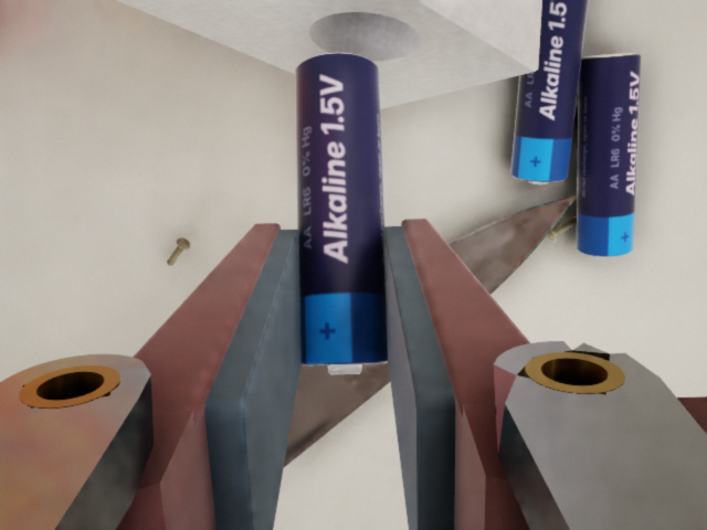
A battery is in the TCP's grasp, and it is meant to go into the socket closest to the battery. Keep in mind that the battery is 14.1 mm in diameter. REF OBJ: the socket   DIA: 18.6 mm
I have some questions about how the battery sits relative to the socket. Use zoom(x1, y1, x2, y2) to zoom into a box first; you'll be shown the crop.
zoom(140, 0, 560, 420)
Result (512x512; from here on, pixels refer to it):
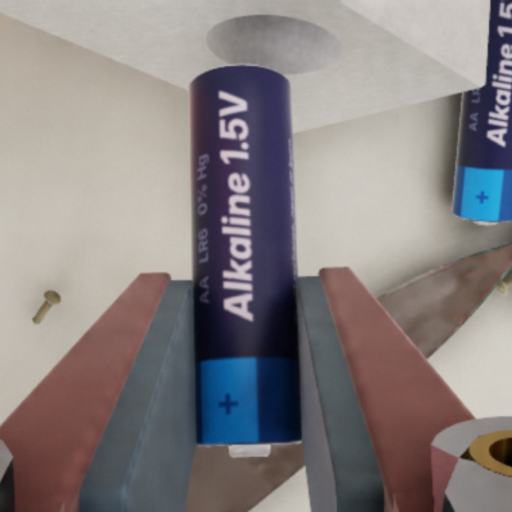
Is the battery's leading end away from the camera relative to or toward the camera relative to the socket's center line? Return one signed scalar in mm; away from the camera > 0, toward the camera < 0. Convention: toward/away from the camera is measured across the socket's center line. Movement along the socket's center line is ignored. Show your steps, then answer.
Leading end at [239, 85], socket at [273, 46]
Gap along the axis ≈ 5.6 mm
Pushed straight in, it lands at [243, 46]
Its miss has a component of 2.7 px away from the camera
Scale that way ≈ 3.1 px/mm
Offset = 2.7 / 3.1 = 0.9 mm
So: 0.9
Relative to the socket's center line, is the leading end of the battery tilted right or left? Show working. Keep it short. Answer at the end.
Leading end at [239, 85]
50 mm back along its center line: [249, 454]
If it were straight, that would be at [206, 452]
The difference has a component of 42.9 px right
At about 7.71 px/mm, that's 42.9 / 7.71 = 5.6 mm
Its back end leans asin(5.6 / 50) = 6° that way, so its leading end points left
So: Left
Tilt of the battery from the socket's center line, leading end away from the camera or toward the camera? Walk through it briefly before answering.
If it were straight, the battery would be seen about 69° from end-on
It's seen about 66° from end-on
Its back end leans 69 - 66 = 3° toward the camera, so its leading end points away from the camera
So: Away
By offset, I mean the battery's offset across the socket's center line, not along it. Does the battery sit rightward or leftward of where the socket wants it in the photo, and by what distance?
Leftward, 4.2 mm
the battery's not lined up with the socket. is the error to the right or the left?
to the left
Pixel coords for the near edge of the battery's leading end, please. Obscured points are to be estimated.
[240, 62]
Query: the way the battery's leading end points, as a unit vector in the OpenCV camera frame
[-0.03, -0.99, 0.14]
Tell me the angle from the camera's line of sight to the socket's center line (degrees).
66
